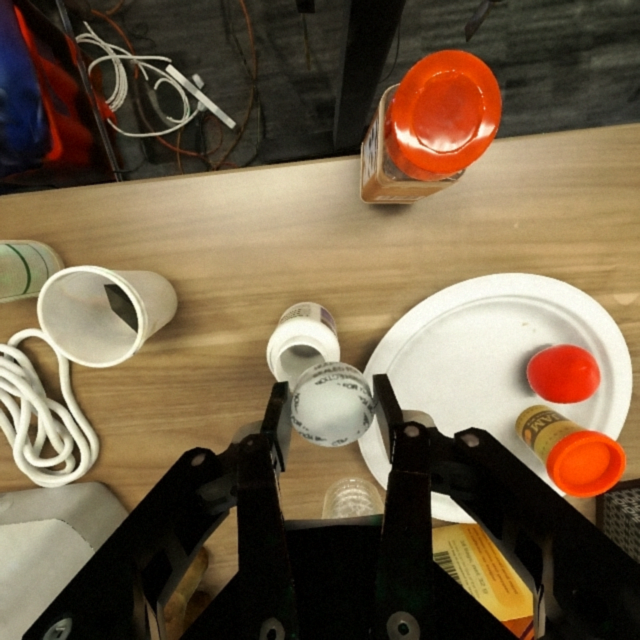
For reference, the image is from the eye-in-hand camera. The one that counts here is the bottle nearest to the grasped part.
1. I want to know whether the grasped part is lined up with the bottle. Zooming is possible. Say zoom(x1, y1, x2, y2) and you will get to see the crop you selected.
zoom(220, 290, 400, 470)
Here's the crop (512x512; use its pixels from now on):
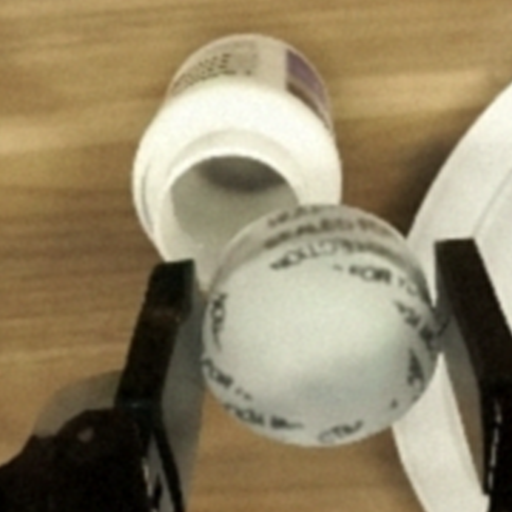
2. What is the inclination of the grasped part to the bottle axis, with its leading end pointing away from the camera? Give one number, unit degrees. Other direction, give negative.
-5
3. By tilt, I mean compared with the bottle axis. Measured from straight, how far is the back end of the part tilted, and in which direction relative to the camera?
5°, away from the camera
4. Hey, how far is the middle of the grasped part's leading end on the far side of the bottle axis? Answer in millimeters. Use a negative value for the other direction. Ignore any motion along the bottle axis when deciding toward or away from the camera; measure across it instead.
+6
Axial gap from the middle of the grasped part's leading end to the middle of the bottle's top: 17 mm
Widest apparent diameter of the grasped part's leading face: 216 px
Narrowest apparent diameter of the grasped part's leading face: 185 px
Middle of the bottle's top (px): (231, 223)
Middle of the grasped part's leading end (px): (317, 296)
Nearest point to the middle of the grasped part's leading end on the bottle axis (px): (225, 261)
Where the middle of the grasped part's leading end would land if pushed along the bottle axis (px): (314, 254)
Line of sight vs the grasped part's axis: 33 deg
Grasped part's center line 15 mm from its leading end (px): (320, 346)
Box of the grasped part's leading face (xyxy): [209, 199, 425, 385]
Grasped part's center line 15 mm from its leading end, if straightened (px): (320, 339)
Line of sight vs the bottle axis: 23 deg
